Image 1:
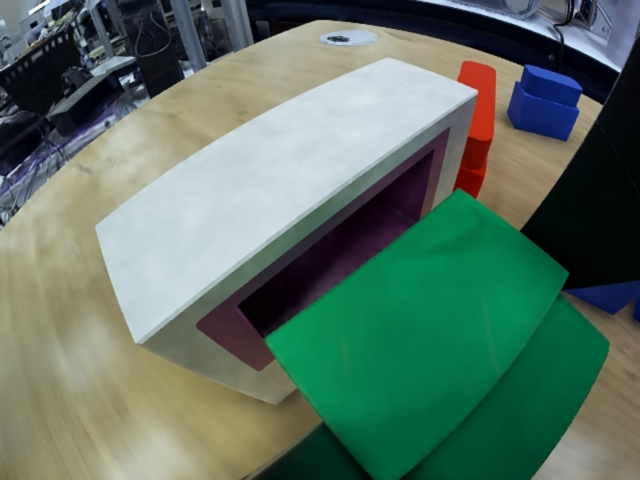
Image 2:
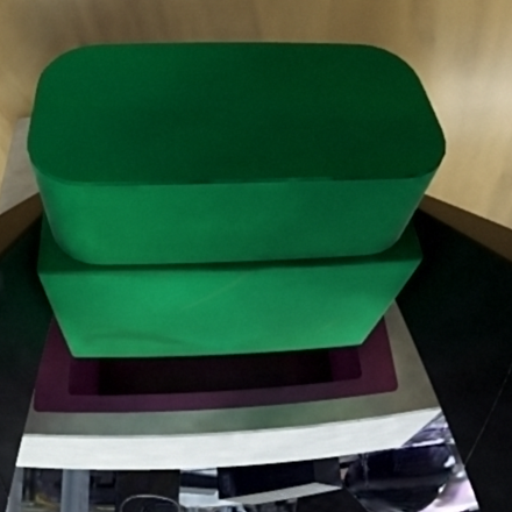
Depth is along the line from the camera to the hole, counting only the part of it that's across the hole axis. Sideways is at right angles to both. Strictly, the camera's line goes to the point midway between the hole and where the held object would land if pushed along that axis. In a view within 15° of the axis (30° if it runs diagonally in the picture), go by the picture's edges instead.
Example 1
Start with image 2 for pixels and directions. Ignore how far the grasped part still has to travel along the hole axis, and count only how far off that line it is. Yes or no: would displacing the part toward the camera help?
Yes
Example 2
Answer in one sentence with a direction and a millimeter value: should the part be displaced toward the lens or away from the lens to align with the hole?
It should be displaced 3.6 mm toward the lens.
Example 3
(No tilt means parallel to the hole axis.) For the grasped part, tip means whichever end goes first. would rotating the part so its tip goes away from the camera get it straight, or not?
no
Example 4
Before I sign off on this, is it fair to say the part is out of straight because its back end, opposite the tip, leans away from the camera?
No
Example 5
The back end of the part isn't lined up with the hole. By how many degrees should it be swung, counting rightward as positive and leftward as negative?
-5°
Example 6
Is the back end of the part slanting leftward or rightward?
It slants rightward.
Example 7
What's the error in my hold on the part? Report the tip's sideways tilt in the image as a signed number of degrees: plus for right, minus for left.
-5°
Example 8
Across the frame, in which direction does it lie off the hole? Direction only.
right
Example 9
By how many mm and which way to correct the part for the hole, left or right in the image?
1.3 mm left
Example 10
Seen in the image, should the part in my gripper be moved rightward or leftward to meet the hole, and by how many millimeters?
Leftward, 1.3 mm
